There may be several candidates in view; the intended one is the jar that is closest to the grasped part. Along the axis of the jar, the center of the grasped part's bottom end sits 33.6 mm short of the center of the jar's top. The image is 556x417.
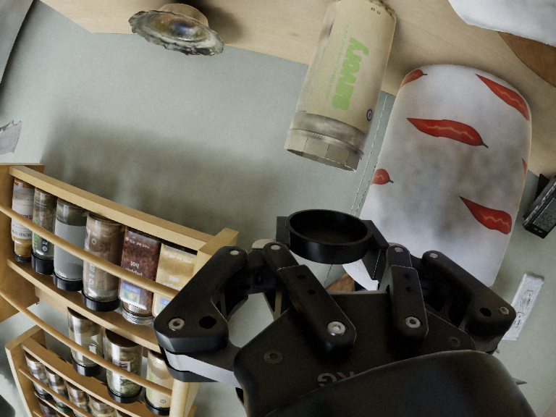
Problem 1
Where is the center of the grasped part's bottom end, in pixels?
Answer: (329, 224)

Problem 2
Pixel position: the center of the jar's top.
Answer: (320, 160)

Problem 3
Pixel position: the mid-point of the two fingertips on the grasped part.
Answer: (322, 230)

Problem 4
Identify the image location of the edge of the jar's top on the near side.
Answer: (319, 156)

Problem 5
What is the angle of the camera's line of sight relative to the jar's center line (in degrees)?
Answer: 85°

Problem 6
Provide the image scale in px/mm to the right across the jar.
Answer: 1.7

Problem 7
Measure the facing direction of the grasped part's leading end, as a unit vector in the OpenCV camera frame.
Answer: [0.06, -0.93, -0.35]

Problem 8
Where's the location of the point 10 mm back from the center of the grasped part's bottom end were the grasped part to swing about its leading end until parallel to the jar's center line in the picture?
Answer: (323, 240)

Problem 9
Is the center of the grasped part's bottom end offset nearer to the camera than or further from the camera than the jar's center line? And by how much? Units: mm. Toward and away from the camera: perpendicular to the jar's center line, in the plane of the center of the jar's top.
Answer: Hard to tell from this view: somewhere between 6.0 mm nearer and 19.0 mm further. A closer look or another angle would help.

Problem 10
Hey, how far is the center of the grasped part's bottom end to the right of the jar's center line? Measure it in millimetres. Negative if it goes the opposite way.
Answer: +15.8

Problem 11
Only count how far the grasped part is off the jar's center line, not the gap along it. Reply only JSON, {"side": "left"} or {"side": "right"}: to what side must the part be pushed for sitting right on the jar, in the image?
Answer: {"side": "left"}

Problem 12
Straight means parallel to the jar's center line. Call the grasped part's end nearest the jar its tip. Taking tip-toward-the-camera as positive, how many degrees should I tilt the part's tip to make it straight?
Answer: -15 degrees

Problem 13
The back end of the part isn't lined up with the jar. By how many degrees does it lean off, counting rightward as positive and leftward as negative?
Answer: +10°

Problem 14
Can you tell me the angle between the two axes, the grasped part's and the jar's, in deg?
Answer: 18°
